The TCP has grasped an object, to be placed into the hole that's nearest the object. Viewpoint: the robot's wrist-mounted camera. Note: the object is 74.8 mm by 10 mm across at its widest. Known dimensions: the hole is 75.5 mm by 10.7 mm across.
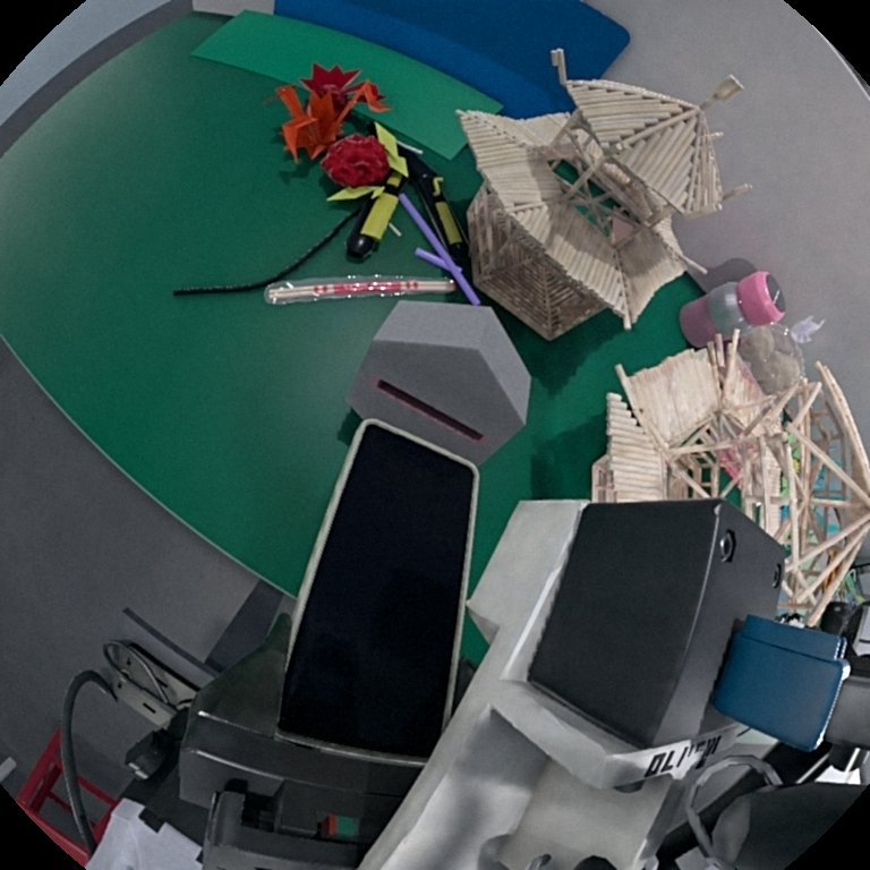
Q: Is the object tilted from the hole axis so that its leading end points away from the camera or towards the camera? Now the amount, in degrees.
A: away, 3°
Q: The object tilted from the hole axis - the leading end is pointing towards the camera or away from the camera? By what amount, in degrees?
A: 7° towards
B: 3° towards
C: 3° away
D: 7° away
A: C
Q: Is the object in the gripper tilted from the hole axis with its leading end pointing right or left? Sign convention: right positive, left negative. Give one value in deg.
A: -6
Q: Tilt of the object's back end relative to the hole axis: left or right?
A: right
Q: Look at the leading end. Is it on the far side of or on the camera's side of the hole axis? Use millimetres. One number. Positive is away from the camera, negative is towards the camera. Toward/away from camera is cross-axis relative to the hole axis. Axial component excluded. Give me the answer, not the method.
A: -4.6
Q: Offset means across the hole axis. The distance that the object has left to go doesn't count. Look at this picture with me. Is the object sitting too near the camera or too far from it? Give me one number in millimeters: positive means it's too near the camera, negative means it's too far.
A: +4.6 mm
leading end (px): [421, 444]
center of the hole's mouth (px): [430, 412]
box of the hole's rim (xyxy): [374, 378, 484, 443]
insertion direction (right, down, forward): [0.25, -0.73, 0.64]
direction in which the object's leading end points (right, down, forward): [0.15, -0.73, 0.67]
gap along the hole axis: 30.3 mm
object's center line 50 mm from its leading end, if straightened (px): [394, 518]
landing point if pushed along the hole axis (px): [435, 408]
